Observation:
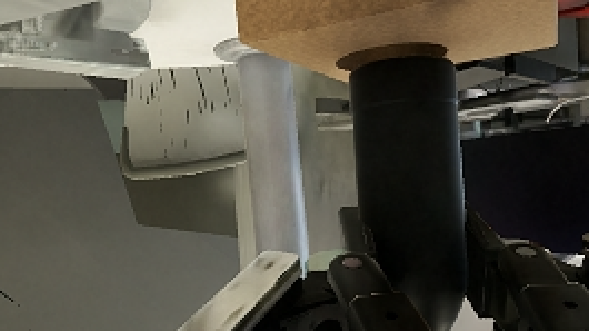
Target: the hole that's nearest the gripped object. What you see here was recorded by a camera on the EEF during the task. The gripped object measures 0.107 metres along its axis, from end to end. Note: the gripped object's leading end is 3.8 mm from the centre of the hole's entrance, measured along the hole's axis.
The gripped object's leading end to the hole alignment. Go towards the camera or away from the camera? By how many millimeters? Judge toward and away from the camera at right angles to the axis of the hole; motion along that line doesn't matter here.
Hard to tell from this view: somewhere between 2 mm towards and 11 mm away. A closer look or another angle would help.
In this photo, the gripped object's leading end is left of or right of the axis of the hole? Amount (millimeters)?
3 mm right
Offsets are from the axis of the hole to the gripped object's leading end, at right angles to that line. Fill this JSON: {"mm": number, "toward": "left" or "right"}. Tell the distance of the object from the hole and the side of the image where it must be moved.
{"mm": 3, "toward": "left"}
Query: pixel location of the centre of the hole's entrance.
[391, 58]
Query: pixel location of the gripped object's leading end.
[400, 67]
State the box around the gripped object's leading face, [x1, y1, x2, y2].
[348, 53, 454, 79]
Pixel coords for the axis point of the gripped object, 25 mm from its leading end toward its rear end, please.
[406, 150]
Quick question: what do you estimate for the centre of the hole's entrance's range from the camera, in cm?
16.8 cm
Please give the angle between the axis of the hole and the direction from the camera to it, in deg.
78
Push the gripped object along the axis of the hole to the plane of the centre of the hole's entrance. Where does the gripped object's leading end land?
[399, 54]
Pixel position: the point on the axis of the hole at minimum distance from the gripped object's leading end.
[392, 71]
